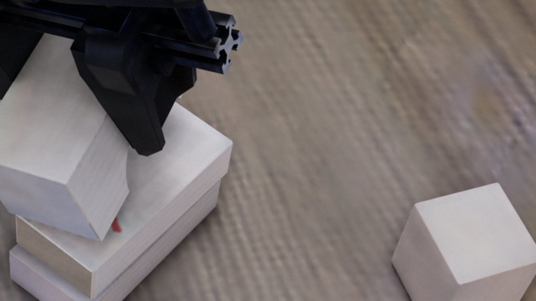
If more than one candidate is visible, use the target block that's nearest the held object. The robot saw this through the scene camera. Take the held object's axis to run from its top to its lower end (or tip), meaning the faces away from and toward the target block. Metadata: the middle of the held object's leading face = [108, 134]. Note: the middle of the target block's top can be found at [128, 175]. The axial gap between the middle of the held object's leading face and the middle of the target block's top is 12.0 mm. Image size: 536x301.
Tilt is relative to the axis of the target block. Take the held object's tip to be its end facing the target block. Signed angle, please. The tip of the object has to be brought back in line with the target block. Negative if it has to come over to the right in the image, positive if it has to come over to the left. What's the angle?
19.5°
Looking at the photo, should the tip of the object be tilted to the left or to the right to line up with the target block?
To the left.
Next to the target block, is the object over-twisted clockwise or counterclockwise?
counterclockwise
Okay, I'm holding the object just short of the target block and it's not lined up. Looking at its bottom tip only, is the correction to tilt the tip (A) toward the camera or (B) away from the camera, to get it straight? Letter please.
A
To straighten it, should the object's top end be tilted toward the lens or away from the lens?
Away from the lens, 4.6 degrees.
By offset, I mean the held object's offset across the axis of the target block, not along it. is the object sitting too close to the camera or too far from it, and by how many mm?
too far from the camera, 4 mm
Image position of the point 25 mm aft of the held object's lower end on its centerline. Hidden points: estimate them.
[79, 80]
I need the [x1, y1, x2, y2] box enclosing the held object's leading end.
[8, 37, 203, 242]
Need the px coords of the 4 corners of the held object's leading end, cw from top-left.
[114, 37], [203, 58], [102, 242], [8, 213]
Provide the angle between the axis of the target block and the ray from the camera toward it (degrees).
36.9°
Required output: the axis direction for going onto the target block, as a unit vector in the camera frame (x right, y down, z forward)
[-0.14, 0.61, 0.78]
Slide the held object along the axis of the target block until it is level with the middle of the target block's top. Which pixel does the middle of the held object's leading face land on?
[106, 160]
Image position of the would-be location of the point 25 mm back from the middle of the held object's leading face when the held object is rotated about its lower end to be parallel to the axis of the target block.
[112, 73]
